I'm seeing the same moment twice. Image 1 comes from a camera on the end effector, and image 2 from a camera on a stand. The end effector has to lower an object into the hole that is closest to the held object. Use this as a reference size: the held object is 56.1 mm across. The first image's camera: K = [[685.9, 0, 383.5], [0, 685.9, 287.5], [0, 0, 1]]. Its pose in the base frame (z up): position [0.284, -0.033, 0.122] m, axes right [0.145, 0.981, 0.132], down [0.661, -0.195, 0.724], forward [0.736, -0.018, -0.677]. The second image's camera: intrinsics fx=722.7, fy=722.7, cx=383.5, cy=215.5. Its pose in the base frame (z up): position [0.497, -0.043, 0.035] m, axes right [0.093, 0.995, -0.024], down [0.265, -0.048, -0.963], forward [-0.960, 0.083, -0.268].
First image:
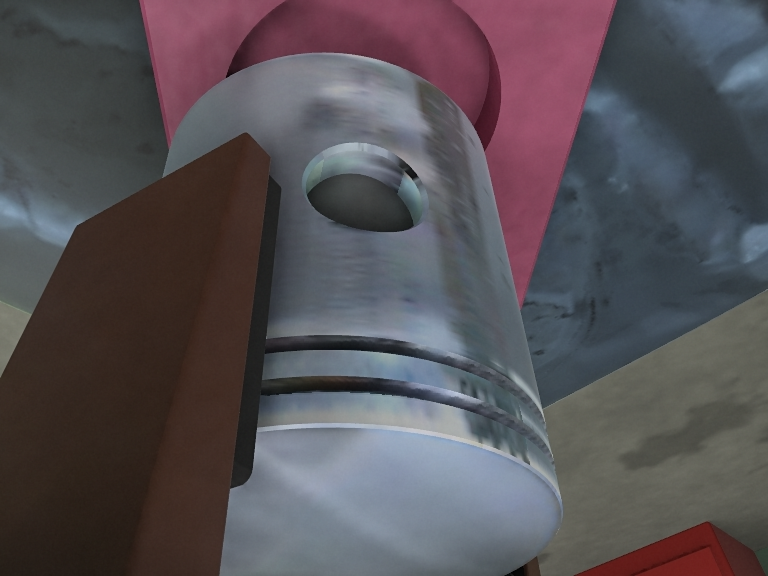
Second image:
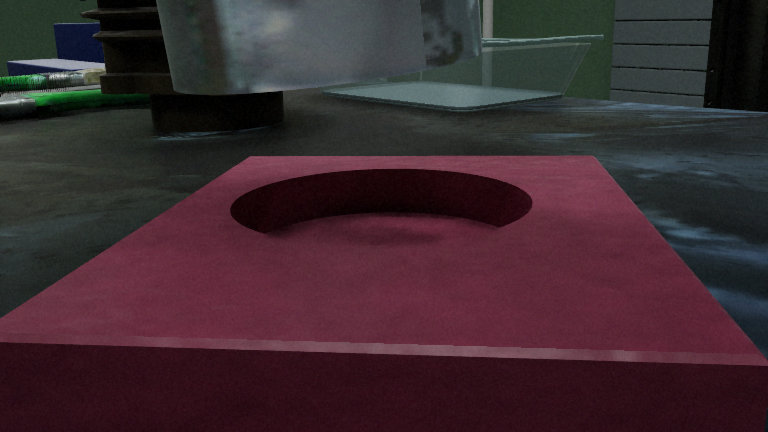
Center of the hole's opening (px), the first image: [364, 117]
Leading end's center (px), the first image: [330, 196]
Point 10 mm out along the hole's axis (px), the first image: [370, 146]
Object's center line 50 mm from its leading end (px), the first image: [328, 453]
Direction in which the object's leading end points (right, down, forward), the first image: [-0.05, -0.76, 0.65]
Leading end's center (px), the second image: [329, 66]
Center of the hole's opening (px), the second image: [381, 199]
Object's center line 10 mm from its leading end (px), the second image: [321, 10]
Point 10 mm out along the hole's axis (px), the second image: [379, 147]
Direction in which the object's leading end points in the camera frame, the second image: [0.11, 0.95, 0.30]
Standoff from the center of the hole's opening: 25 mm
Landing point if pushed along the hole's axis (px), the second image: [335, 198]
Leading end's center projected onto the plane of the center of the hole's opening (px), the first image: [320, 117]
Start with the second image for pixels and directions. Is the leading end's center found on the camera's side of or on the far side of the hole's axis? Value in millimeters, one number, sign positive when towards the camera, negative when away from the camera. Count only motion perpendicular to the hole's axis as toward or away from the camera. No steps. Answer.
-2
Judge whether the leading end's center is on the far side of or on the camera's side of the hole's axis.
Far side
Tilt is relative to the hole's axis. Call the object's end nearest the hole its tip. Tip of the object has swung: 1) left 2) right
2
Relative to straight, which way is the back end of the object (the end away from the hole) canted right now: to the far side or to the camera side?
Camera side
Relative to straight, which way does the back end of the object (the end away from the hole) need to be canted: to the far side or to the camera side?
Far side
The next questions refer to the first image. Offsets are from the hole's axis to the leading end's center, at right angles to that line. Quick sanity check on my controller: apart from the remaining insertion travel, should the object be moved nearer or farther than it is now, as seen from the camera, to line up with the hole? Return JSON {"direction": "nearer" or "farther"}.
{"direction": "farther"}
